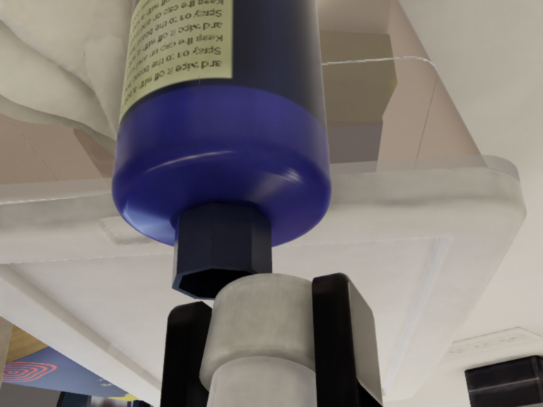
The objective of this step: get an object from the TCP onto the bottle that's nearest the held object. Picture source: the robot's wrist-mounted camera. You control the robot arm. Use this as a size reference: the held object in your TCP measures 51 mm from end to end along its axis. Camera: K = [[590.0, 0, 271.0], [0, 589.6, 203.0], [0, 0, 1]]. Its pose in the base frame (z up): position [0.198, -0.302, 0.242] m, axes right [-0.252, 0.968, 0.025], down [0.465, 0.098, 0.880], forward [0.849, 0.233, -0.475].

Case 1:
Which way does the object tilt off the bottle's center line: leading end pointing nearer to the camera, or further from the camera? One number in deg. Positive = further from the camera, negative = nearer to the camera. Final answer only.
19
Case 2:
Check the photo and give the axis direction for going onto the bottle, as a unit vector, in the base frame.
[0.00, 0.00, -1.00]
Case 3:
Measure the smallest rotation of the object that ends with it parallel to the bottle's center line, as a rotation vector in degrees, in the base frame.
[-12, 16, 0]
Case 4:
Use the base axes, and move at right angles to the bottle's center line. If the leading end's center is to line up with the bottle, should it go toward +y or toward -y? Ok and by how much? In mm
-y, 11.7 mm
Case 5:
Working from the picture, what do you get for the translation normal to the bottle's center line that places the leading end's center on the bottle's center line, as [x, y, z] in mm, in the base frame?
[2.7, -11.7, 0.0]
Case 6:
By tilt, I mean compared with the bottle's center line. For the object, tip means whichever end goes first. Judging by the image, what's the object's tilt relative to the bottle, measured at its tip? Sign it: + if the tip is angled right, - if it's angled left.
8°
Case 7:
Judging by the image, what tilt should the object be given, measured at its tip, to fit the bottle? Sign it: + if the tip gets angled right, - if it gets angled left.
-8°
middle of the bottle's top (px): [221, 284]
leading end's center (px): [277, 315]
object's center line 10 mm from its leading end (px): [273, 356]
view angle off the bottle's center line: 69°
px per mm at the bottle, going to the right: 4.6
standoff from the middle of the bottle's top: 7.1 mm
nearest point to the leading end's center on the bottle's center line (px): [221, 316]
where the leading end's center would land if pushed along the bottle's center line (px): [276, 284]
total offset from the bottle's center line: 12.0 mm
